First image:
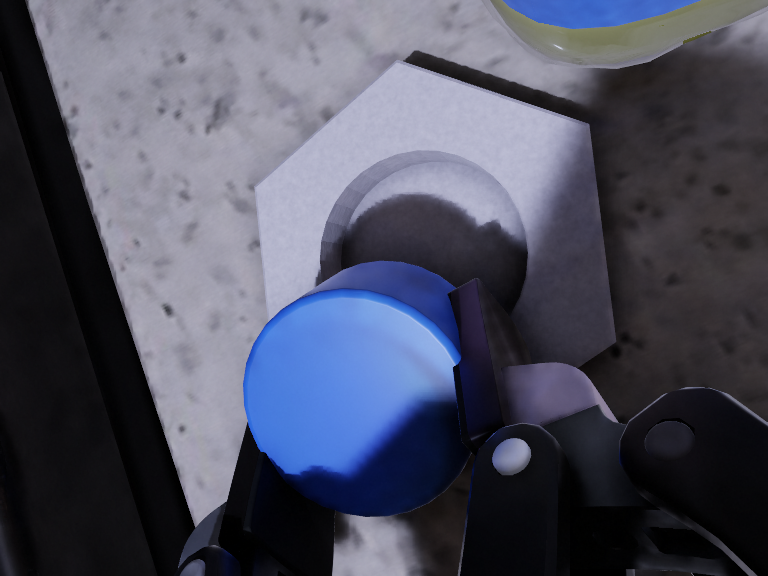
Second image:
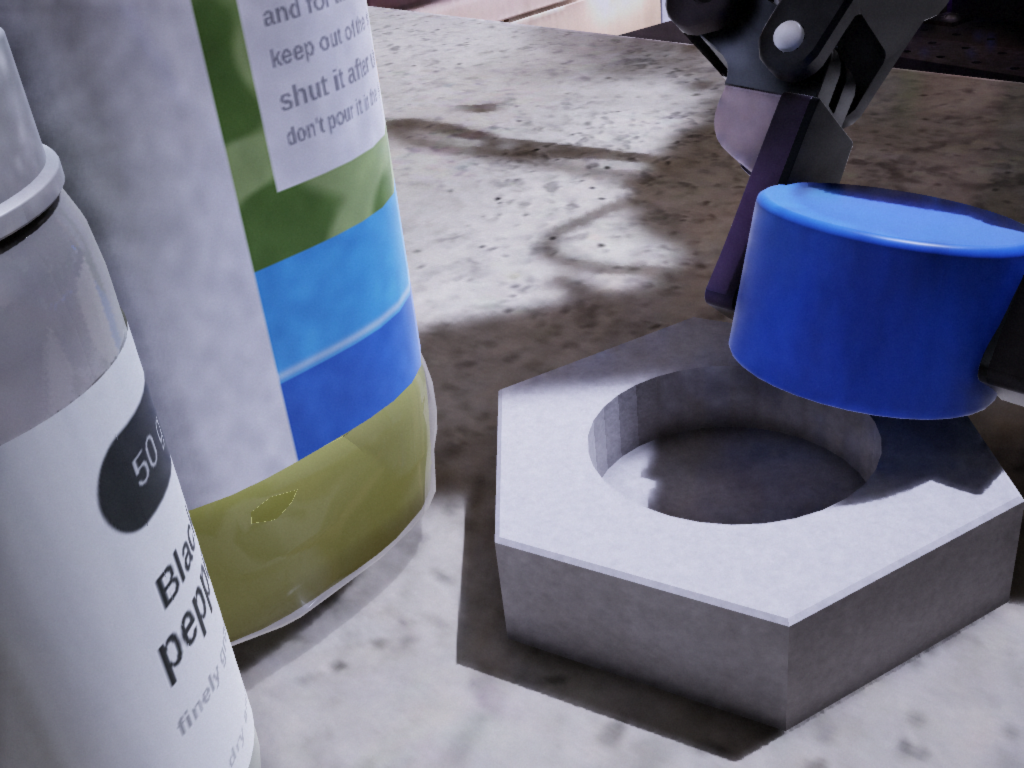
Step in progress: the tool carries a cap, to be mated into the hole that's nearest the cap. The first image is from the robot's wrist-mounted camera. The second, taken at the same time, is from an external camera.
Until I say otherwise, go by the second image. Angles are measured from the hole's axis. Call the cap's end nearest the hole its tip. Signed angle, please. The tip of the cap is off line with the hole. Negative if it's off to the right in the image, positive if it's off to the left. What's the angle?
9.1°
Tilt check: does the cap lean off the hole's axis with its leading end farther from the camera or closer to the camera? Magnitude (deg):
10.8° closer
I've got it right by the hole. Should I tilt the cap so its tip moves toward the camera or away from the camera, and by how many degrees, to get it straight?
Tip away from the camera, 10.8°
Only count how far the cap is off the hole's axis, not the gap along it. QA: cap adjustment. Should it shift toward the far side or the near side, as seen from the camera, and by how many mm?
Near side, 10 mm
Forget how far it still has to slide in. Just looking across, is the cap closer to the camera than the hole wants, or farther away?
farther away
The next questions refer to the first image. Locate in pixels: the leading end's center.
[391, 358]
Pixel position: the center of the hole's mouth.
[418, 256]
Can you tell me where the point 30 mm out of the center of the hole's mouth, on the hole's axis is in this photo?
[374, 247]
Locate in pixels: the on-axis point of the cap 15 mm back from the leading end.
[372, 385]
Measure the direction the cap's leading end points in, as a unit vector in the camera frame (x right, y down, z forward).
[0.25, -0.23, 0.94]
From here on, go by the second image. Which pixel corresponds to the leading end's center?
[857, 369]
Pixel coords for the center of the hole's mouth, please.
[730, 436]
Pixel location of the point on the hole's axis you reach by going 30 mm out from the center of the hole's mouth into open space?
[730, 267]
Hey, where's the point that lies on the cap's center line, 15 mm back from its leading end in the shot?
[878, 280]
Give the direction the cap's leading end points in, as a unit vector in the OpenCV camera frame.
[-0.10, 0.92, 0.37]
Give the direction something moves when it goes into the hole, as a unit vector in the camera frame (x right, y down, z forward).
[0.10, 0.86, 0.50]
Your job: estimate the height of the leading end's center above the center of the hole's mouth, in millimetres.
8
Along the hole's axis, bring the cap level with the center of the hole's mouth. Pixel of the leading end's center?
[855, 409]
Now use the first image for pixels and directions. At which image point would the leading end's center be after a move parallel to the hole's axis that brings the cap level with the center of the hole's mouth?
[401, 355]
